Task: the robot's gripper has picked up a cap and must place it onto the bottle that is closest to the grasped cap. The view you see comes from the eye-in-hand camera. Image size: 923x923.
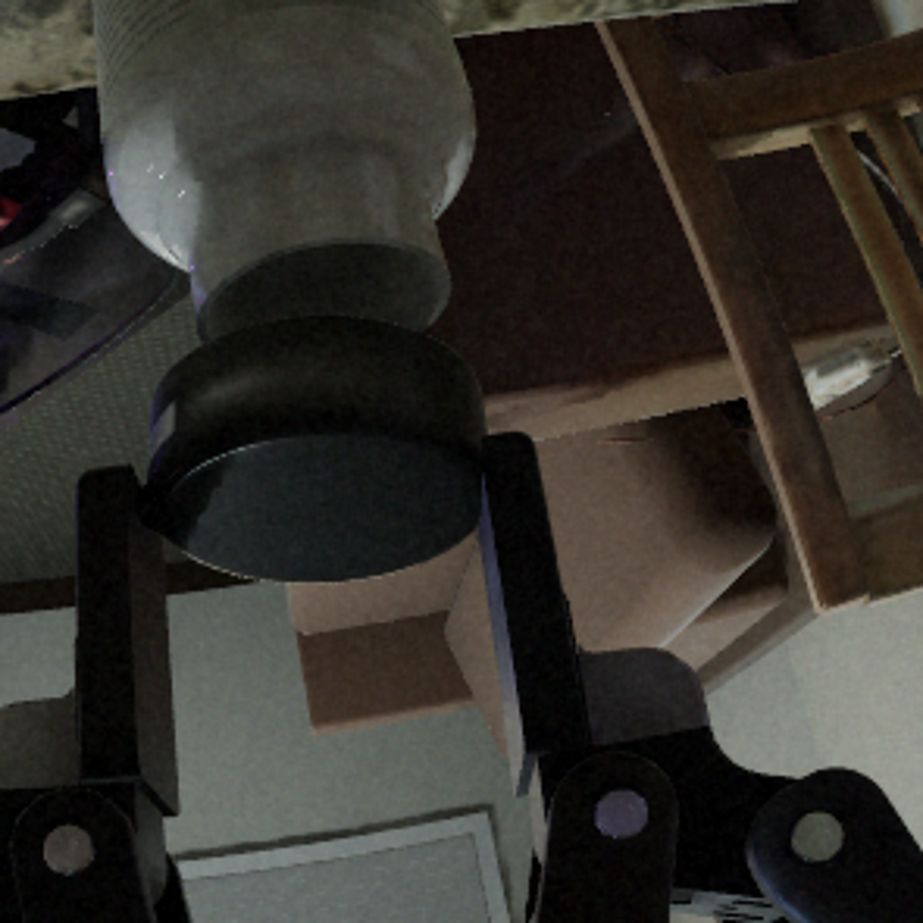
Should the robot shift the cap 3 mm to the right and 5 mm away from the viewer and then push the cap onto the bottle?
Not yet. That move goes the wrong way. Tilt the cap's tail end 7° to the right and 8° away from the viewer, pivoting on its leading end. Shift the cap 3 mm to the right and 5 mm toward the viewer. Then guide it straight on.
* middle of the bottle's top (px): (325, 311)
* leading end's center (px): (317, 414)
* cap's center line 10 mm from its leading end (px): (320, 486)
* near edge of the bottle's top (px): (312, 240)
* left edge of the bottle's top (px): (197, 336)
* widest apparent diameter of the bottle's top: 258 px
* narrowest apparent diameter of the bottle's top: 130 px
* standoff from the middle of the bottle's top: 11 mm
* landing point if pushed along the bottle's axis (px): (302, 336)
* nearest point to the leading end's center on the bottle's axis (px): (341, 391)
